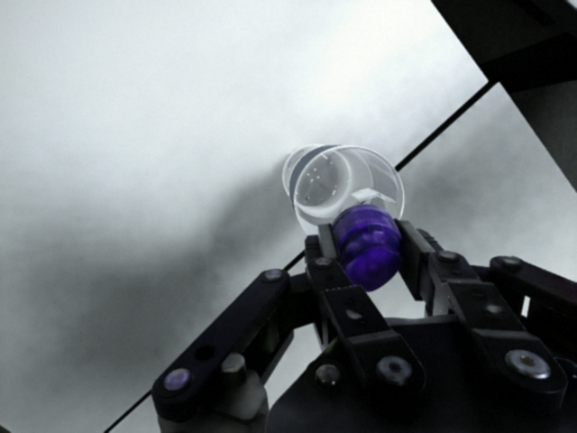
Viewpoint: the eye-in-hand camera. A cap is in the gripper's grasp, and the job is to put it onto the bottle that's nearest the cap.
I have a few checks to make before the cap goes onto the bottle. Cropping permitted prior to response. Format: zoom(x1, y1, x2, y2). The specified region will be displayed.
zoom(260, 160, 420, 320)
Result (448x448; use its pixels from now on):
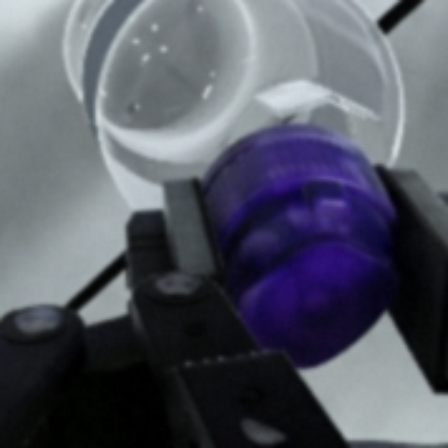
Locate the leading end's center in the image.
(285, 204)
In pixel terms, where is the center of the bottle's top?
(324, 167)
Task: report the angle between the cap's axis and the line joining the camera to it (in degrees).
34.3
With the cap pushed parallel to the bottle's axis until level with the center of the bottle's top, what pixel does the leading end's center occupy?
(274, 194)
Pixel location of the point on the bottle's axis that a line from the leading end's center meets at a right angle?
(337, 176)
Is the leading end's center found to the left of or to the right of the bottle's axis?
left
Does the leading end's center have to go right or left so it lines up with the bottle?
right
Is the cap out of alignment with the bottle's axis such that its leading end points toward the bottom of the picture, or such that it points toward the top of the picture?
up
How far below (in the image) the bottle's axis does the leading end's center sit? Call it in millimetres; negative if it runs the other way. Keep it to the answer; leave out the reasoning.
4.9
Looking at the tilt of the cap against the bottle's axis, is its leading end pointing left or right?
right
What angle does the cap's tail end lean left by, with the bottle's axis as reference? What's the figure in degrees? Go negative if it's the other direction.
4.2
